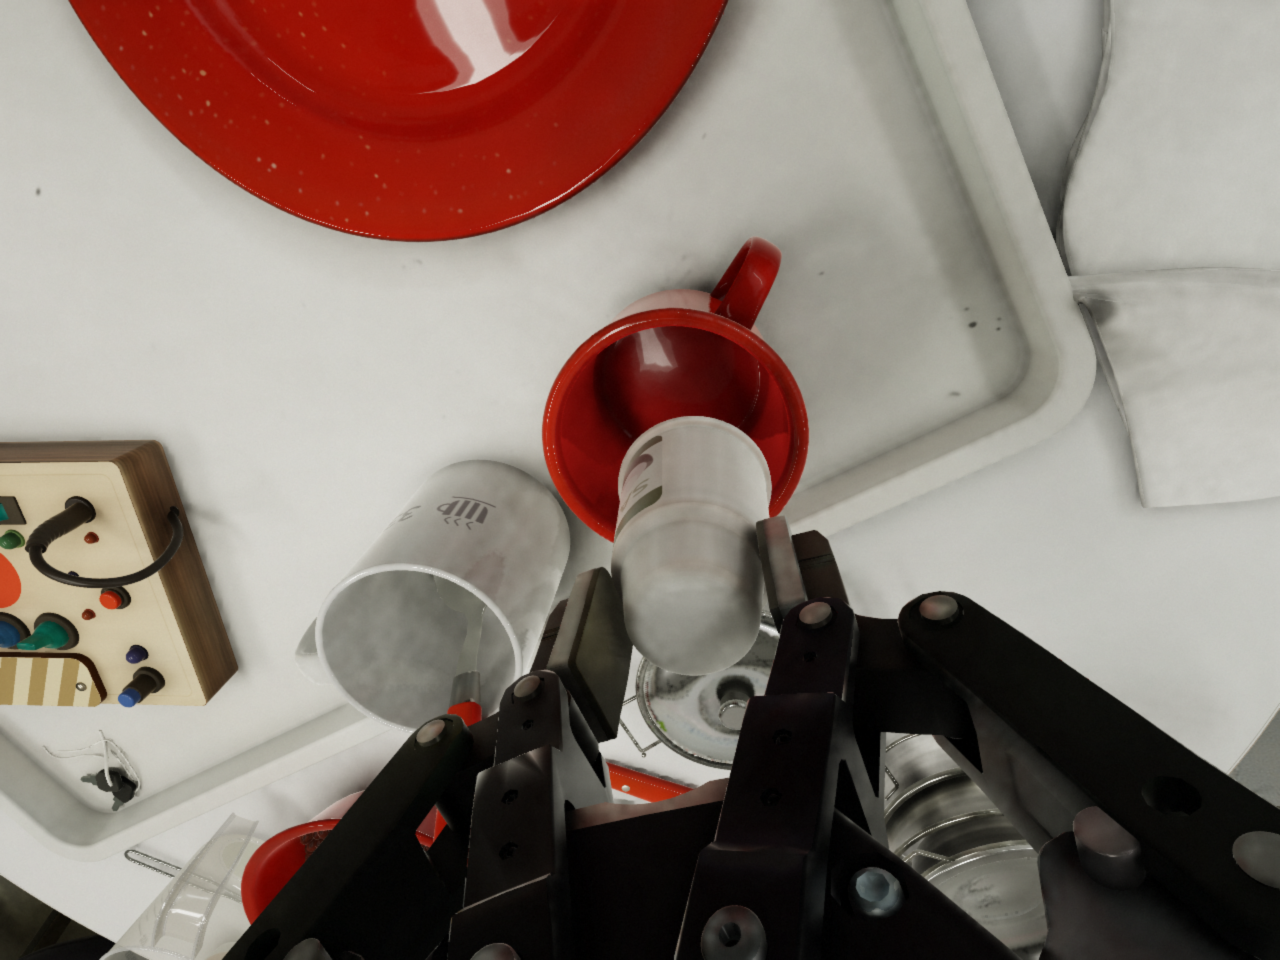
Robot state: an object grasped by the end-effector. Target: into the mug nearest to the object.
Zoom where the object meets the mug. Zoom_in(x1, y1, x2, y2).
zoom_in(440, 90, 1030, 680)
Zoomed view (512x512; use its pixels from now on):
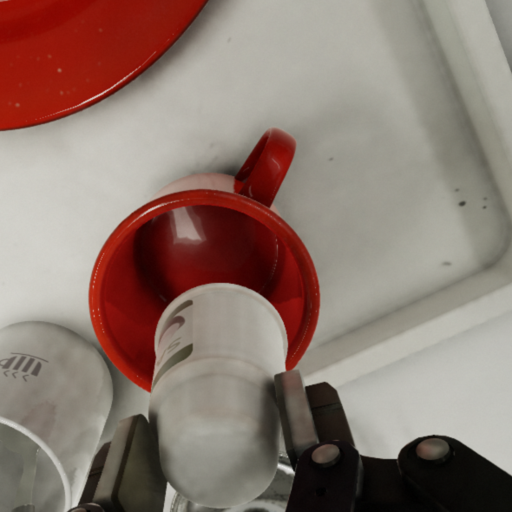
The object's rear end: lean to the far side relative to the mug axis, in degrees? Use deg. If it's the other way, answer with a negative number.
2
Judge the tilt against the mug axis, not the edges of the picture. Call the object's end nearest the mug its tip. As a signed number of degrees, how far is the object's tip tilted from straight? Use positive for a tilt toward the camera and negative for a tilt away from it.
+2°
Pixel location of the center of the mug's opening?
(202, 308)
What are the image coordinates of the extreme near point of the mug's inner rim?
(210, 203)
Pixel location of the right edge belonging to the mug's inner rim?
(307, 317)
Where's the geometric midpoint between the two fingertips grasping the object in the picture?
(220, 421)
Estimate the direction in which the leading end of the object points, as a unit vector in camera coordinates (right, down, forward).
[0.08, -0.43, 0.90]
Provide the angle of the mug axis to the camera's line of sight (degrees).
21°
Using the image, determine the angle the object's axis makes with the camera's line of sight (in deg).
26°
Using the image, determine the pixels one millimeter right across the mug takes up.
2.5
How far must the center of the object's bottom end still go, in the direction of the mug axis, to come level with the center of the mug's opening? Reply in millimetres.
32.0 mm
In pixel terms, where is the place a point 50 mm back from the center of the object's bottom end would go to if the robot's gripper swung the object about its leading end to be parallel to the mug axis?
(217, 418)
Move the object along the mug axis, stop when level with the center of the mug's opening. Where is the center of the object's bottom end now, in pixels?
(222, 310)
